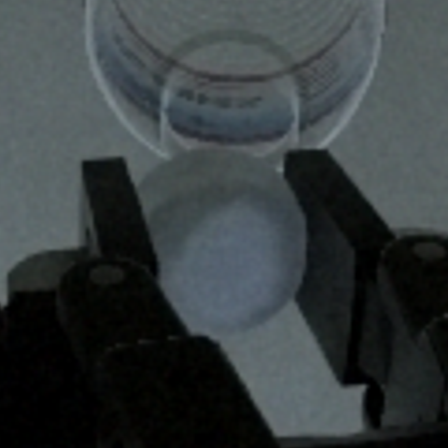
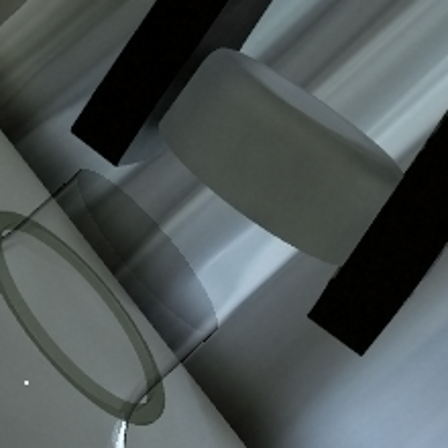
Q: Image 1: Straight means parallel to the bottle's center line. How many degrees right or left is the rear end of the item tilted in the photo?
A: 13° right.
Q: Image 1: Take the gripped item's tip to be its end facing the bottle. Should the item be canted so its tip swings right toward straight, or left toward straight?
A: Right
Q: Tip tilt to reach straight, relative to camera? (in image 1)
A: 6° toward the camera.
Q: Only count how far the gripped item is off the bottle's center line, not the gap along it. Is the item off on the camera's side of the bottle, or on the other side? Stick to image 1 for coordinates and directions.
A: the other side
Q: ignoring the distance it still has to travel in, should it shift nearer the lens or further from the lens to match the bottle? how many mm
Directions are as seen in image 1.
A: nearer the lens, 10.8 mm
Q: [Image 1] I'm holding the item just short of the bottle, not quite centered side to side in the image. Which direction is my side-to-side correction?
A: Rightward.
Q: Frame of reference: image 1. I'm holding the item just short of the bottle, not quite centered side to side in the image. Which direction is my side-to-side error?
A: Leftward.
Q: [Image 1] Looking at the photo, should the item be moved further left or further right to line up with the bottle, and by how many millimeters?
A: Further right, 2.3 mm
